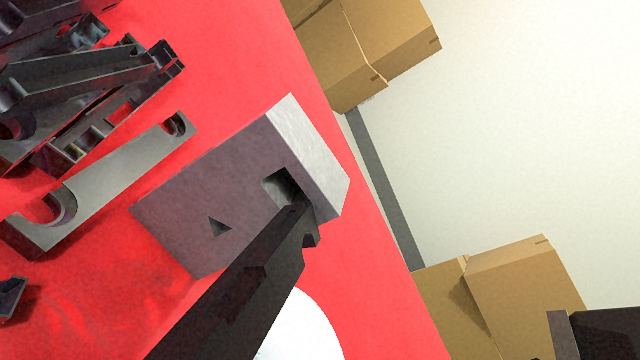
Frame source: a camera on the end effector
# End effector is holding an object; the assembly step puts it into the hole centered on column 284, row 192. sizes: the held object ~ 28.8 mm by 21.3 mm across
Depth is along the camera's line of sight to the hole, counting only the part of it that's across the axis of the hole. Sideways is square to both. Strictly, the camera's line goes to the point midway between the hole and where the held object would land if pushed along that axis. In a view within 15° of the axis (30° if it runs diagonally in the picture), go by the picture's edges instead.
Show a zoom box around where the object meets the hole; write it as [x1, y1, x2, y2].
[210, 130, 440, 360]
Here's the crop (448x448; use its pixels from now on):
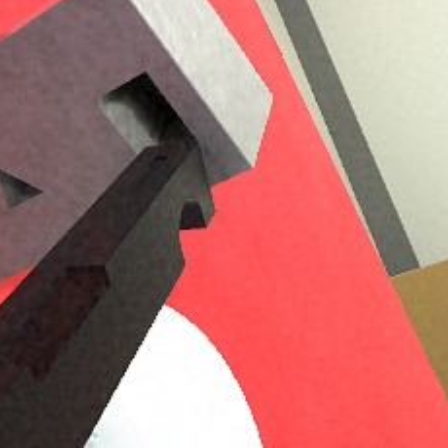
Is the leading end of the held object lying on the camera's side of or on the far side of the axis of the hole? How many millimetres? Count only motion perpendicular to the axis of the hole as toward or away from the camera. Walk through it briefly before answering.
Leading end at (181, 179), hole at (145, 120)
Gap along the axis ≈ 4.8 mm
Pushed straight in, it lands at (184, 171)
Its miss has a component of 27.9 px away from the camera
Scale that way ≈ 2.15 px/mm
Offset = 27.9 / 2.15 = 13.0 mm
Final answer: 13.0 mm to the far side
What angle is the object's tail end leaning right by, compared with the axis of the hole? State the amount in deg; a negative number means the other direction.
-7
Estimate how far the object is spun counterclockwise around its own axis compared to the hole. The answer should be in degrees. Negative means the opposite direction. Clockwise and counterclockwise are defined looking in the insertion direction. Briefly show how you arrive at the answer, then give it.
Across its leading end, its midline runs from (171, 143) to (190, 213)
Matched to the hole, that would run from (160, 147) to (201, 210)
So it's rolled about 19° clockwise
Final answer: -19
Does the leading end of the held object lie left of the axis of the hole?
No
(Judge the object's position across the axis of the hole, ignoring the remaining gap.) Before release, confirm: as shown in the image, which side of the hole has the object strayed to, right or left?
Right
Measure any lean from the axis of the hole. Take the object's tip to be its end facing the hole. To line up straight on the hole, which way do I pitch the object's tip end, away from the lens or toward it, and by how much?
Toward the lens, 5°
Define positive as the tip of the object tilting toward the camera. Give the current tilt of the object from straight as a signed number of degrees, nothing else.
-5
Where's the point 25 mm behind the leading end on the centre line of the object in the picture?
(156, 212)
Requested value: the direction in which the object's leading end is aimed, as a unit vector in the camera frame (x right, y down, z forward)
[0.28, -0.34, 0.90]
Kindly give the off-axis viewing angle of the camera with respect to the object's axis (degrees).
34
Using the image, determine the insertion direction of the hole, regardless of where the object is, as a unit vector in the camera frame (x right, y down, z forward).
[0.21, -0.47, 0.86]
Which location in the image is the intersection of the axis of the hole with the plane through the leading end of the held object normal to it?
(141, 127)
